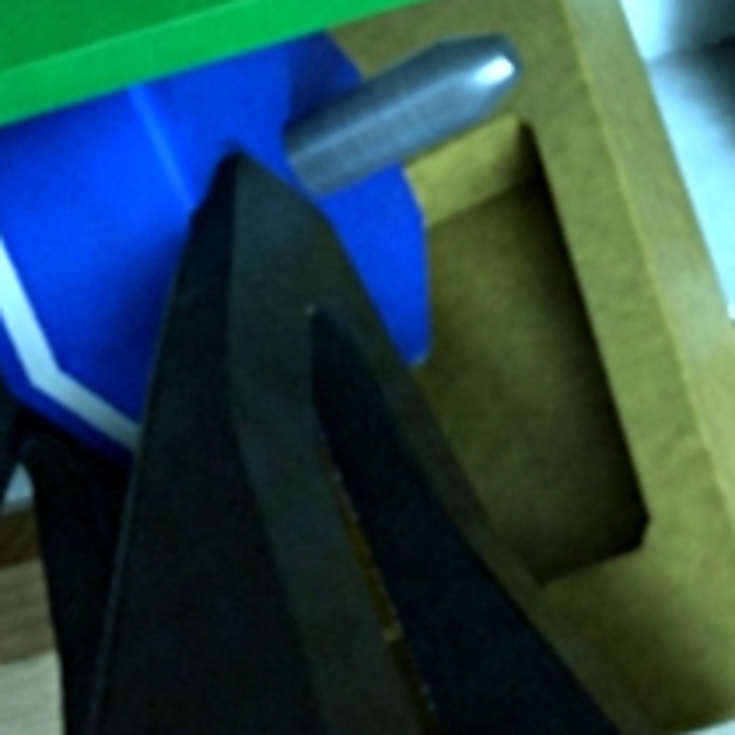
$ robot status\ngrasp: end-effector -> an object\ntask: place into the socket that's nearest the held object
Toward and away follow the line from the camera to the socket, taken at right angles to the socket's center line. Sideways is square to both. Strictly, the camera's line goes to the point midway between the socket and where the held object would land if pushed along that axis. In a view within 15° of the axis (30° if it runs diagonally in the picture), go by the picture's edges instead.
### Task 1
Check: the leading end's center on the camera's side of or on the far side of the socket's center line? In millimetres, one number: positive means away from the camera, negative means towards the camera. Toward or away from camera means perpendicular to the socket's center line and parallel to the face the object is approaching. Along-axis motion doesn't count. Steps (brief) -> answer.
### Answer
Leading end at (330, 329), socket at (451, 367)
Gap along the axis ≈ 3.2 mm
Pushed straight in, it lands at (346, 338)
Its miss has a component of 106.1 px away from the camera
Scale that way ≈ 7.74 px/mm
Offset = 106.1 / 7.74 = 13.7 mm
Answer: 13.7
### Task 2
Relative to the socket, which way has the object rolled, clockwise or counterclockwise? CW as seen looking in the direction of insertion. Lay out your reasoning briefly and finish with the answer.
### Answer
Across its leading end, its midline runs from (234, 371) to (434, 284)
Matched to the socket, that would run from (234, 375) to (433, 279)
So it's rolled about 3° clockwise
Answer: clockwise
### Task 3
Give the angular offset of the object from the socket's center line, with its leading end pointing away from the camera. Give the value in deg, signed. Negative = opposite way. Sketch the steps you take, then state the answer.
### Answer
If it were straight, the object would be seen about 38° from end-on
It's seen about 51° from end-on
Its rear end leans 51 - 38 = 13° away from the camera, so its leading end points towards the camera
Answer: -13
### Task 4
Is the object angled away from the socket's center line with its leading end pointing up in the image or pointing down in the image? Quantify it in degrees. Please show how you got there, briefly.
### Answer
Leading end at (330, 329)
30 mm back along its center line: (143, 164)
If it were straight, that would be at (149, 230)
The difference has a component of 55.0 px up in the image
At about 10.95 px/mm, that's 55.0 / 10.95 = 5.0 mm
Its rear end leans asin(5.0 / 30) = 10° that way, so its leading end points down in the image
Answer: 10° down
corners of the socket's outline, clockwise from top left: (287, 228), (527, 105), (658, 542), (371, 647)
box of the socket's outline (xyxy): [287, 105, 658, 647]
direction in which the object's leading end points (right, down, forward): [0.56, 0.51, 0.66]
